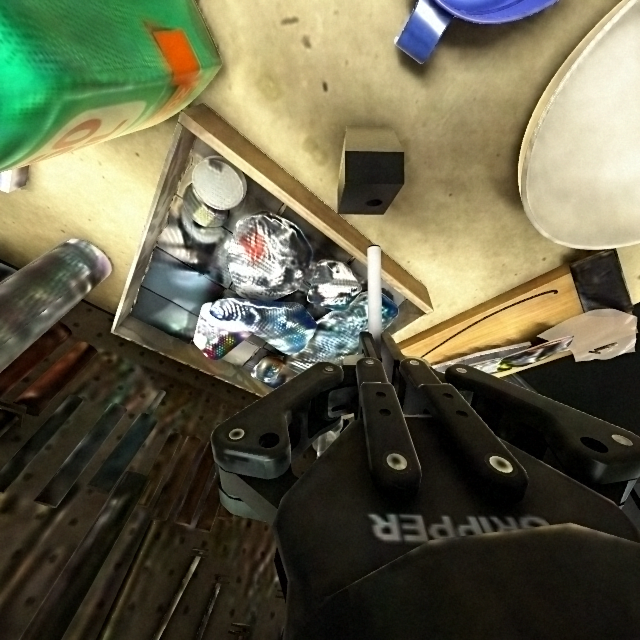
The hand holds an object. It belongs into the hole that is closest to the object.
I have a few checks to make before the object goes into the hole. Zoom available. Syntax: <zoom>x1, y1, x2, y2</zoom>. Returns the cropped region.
<zoom>300, 150, 460, 310</zoom>
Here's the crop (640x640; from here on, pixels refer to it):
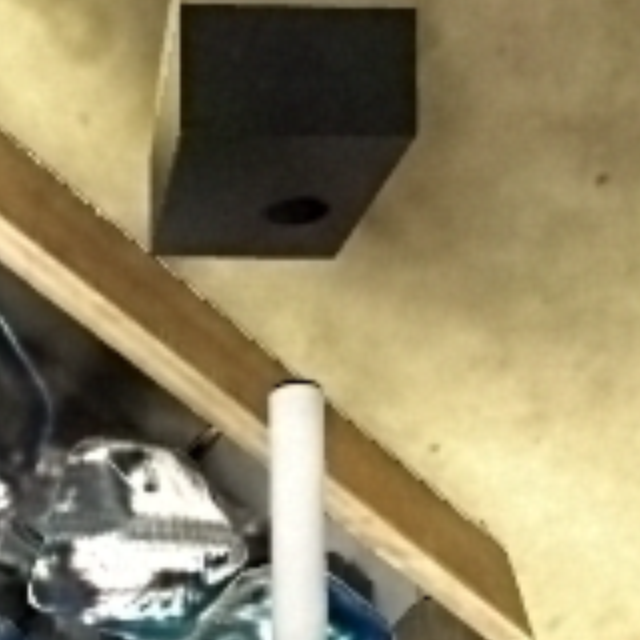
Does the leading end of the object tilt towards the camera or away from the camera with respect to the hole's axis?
Away
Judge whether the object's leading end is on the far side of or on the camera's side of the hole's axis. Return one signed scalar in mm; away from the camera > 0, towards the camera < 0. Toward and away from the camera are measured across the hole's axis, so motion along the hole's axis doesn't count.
-2.0
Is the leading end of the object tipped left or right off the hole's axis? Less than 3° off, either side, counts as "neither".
neither
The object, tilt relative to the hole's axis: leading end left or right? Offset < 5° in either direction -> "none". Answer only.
none
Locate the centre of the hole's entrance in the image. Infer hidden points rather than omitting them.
[296, 212]
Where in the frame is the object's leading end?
[296, 387]
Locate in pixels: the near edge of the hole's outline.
[296, 198]
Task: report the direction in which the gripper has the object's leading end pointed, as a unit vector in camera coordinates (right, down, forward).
[0.02, -0.99, 0.14]
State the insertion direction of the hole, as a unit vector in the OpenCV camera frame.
[0.00, -1.00, 0.01]
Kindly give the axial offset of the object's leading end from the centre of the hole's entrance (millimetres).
28.0 mm
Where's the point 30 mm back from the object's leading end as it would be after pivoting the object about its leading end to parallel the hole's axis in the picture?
[296, 582]
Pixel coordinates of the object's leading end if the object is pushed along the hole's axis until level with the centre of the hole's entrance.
[295, 206]
